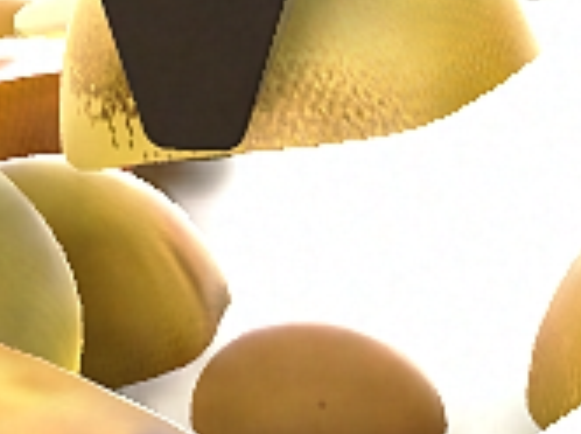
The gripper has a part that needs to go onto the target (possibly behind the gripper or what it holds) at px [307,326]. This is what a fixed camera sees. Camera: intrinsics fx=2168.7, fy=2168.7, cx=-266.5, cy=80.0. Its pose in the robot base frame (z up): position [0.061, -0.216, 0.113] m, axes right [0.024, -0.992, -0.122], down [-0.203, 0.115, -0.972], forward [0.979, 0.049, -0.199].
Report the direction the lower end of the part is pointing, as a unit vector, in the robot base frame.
[-0.07, -0.10, -0.99]

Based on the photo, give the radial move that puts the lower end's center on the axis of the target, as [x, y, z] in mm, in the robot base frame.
[8.2, -1.3, 0.0]

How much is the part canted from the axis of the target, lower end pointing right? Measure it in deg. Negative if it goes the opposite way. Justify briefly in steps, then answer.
Lower end at (294, 107)
10 mm back along its center line: (279, 31)
If it were straight, that would be at (289, 30)
The difference has a component of 9.3 px left
At about 8.2 px/mm, that's 9.3 / 8.2 = 1.1 mm
Its top leans asin(1.1 / 10) = 6° that way, so its lower end points right
=> 6

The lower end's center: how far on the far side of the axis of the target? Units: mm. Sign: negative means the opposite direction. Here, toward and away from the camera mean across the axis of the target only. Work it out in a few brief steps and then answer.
Lower end at (294, 107), target at (307, 326)
Gap along the axis ≈ 32.0 mm
Pushed straight on, it lands at (312, 347)
Its miss has a component of 21.3 px toward the camera
Scale that way ≈ 2.55 px/mm
Offset = 21.3 / 2.55 = 8.4 mm
=> -8.4

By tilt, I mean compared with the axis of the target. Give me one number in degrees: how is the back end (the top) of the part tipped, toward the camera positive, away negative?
-3°

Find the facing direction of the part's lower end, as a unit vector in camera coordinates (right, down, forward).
[0.22, 0.97, 0.13]
